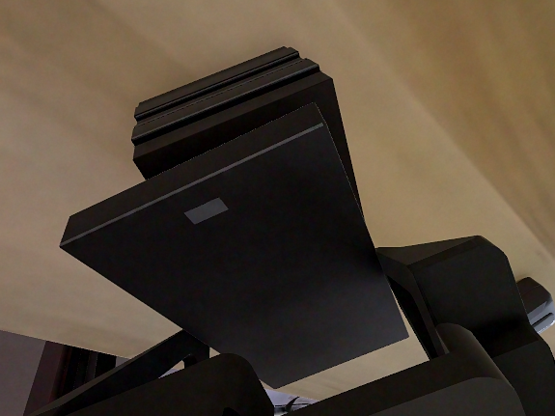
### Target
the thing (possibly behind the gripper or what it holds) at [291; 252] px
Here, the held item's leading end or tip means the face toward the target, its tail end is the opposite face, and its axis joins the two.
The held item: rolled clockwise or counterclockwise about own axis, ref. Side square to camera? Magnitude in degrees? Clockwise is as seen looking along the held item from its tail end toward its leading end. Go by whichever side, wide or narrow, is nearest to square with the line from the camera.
Counterclockwise, 15.2°
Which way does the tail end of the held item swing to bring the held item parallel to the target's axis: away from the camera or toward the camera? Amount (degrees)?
Toward, 8.6°
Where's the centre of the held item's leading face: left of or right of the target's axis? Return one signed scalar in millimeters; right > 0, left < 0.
-8.9
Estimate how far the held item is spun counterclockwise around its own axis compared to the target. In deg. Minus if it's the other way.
+7.5
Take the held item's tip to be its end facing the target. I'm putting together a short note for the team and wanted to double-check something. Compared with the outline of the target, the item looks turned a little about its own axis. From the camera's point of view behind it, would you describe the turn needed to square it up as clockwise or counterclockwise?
Clockwise
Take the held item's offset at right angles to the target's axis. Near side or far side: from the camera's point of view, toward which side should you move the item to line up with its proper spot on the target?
Far side
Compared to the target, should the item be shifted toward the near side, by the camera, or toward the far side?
Toward the far side, 7.2 mm.
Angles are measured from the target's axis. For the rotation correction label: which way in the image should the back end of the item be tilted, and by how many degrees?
Right, 8.1°
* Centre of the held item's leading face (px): [284, 281]
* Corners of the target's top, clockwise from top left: [130, 159], [333, 76], [385, 307], [265, 366]
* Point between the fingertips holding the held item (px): [289, 299]
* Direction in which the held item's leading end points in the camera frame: [-0.21, -0.64, 0.73]
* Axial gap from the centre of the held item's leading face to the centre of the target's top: 22.4 mm
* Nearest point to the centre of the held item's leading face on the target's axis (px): [305, 282]
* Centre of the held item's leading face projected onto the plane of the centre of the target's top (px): [272, 250]
